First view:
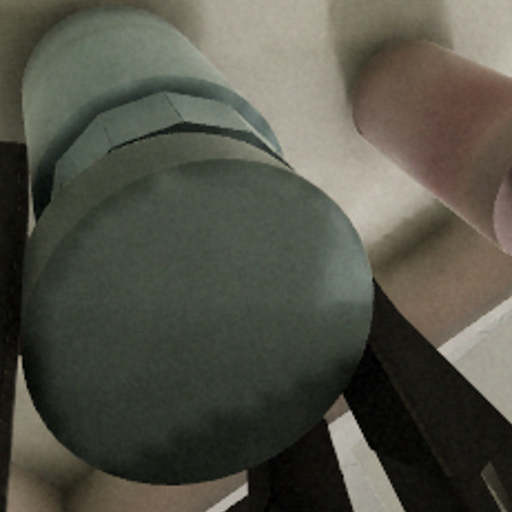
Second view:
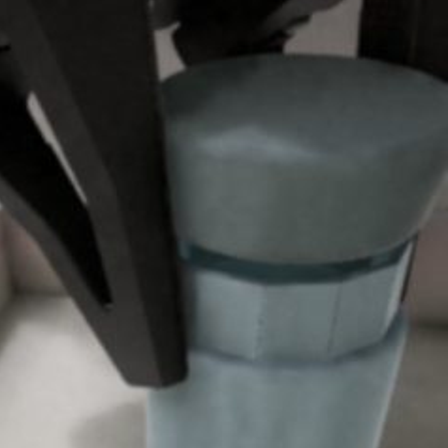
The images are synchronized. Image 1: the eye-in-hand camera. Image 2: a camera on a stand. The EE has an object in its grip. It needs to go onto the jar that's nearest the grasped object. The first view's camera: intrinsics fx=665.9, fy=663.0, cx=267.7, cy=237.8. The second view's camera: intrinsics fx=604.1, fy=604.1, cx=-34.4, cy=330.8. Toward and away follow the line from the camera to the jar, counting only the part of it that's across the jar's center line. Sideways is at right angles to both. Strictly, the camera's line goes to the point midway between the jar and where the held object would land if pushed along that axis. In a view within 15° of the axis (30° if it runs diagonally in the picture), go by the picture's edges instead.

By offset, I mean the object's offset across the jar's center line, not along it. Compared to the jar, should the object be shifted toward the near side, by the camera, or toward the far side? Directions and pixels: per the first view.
Toward the near side, 2.1 mm.
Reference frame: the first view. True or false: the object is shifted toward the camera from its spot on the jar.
False
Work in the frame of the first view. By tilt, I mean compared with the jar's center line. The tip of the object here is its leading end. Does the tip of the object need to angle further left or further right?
Further right
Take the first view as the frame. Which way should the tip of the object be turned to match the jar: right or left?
Right
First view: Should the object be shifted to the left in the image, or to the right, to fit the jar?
It should be shifted to the right.
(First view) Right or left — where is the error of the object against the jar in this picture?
Left
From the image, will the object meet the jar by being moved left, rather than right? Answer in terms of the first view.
No
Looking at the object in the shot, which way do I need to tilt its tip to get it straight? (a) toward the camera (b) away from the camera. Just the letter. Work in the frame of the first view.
a
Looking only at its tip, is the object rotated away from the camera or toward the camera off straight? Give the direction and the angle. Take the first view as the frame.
Away from the camera, 7°
